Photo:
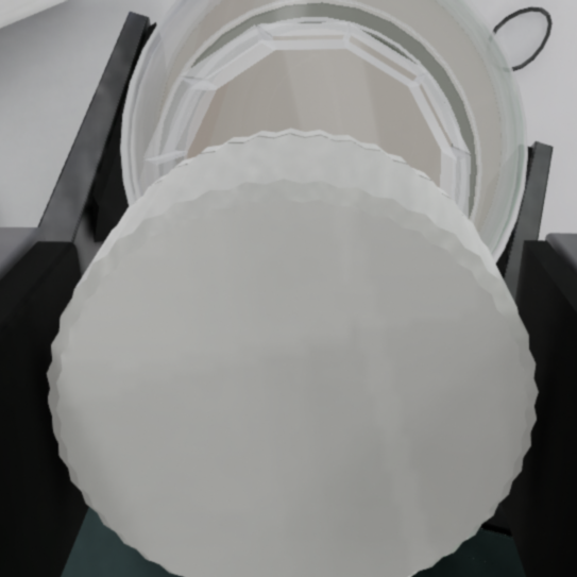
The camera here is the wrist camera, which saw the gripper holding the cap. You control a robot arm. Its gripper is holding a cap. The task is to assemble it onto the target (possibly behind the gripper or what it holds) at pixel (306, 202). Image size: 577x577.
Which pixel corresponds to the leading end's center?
(298, 330)
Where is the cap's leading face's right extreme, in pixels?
(493, 328)
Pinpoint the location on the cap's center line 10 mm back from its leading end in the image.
(296, 379)
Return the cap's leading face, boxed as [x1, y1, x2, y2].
[101, 126, 493, 488]
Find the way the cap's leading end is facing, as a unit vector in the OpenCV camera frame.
[-0.02, -0.51, 0.86]
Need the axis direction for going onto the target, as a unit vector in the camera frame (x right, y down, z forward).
[0.03, -0.37, 0.93]
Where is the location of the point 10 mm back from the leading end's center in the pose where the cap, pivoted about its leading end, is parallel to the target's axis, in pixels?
(290, 362)
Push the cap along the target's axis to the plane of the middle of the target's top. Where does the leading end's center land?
(302, 314)
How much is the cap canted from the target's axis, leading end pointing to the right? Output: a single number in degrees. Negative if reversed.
-3
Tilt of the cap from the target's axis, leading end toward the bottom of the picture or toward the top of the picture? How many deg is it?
9° up
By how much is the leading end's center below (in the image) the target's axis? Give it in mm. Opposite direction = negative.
12
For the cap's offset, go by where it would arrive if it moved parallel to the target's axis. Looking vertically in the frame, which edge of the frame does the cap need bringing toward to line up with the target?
The top edge
